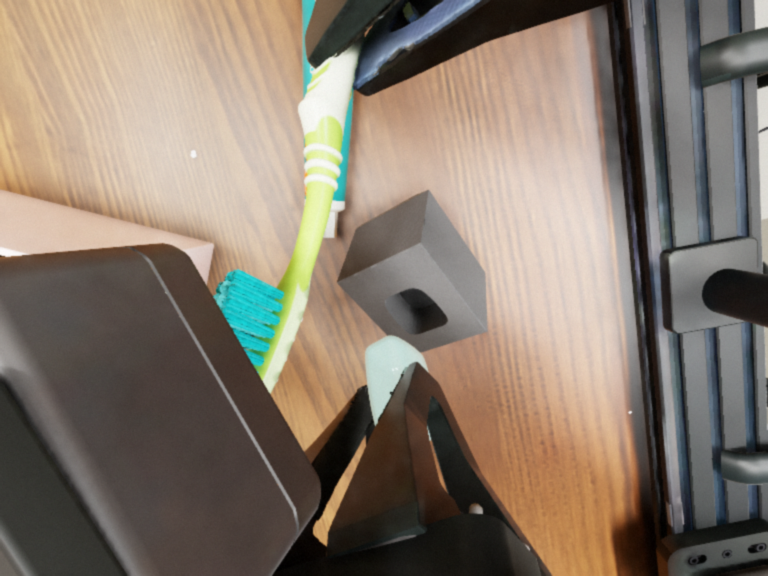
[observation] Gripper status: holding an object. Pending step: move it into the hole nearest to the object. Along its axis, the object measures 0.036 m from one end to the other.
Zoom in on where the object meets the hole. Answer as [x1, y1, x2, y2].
[310, 260, 500, 450]
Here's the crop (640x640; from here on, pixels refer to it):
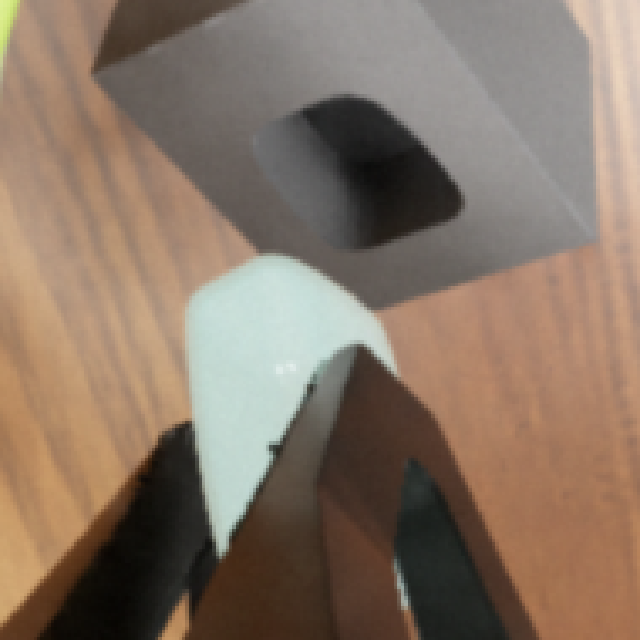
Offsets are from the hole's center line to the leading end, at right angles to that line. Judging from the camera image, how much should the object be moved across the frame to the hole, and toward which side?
6.3 mm toward the right
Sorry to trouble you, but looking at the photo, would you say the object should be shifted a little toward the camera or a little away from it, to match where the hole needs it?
toward
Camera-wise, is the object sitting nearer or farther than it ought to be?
farther
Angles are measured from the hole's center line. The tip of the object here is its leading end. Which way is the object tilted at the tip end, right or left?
Left
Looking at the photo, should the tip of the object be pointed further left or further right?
It should be pointed further right.
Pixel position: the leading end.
[278, 301]
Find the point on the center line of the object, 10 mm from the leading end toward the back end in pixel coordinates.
[291, 374]
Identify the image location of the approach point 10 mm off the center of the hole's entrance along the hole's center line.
[344, 239]
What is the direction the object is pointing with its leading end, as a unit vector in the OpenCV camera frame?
[-0.12, -0.71, 0.69]
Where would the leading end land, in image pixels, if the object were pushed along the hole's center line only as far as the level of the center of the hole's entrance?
[292, 225]
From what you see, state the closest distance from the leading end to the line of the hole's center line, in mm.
12.3
